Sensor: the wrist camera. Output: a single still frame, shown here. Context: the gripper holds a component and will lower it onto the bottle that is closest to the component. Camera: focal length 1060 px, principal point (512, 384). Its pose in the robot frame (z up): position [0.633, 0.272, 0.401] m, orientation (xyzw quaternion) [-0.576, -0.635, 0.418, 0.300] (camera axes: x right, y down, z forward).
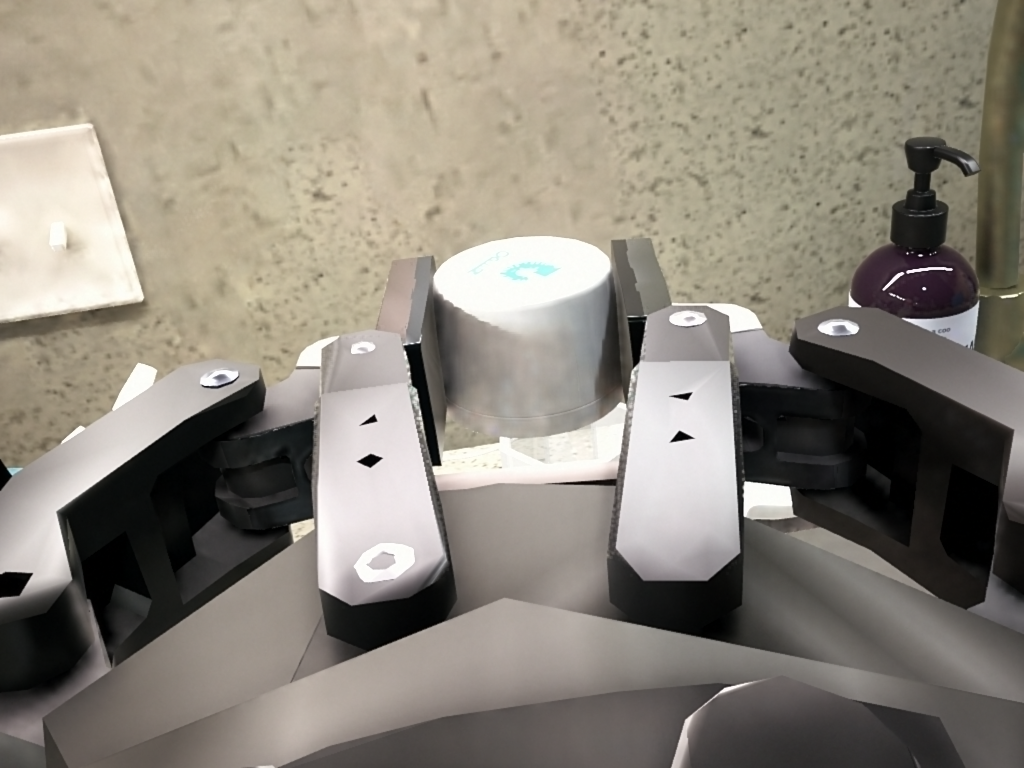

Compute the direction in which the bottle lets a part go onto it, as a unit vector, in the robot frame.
[0.00, 0.00, -1.00]

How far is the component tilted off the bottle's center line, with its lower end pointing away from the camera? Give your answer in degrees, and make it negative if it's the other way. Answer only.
1

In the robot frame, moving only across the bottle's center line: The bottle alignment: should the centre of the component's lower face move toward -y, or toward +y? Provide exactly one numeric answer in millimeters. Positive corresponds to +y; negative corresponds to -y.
5.3

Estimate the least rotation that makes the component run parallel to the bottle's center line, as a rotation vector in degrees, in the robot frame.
[0, -1, 0]

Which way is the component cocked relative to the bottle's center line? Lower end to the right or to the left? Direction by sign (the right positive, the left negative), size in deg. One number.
0

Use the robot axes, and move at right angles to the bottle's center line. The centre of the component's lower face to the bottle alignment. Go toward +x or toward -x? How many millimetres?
2.9 mm -x

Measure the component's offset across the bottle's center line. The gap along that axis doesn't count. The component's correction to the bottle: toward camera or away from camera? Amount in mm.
Away from camera, 2.0 mm.

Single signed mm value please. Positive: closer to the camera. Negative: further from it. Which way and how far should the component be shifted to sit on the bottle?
-2.0
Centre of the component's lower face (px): (533, 390)
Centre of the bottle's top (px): (569, 429)
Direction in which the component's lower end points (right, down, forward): [0.10, 0.87, 0.48]
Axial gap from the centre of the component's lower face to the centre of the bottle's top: 9.7 mm
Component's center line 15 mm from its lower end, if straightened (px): (525, 312)
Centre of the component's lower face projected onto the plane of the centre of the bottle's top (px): (538, 437)
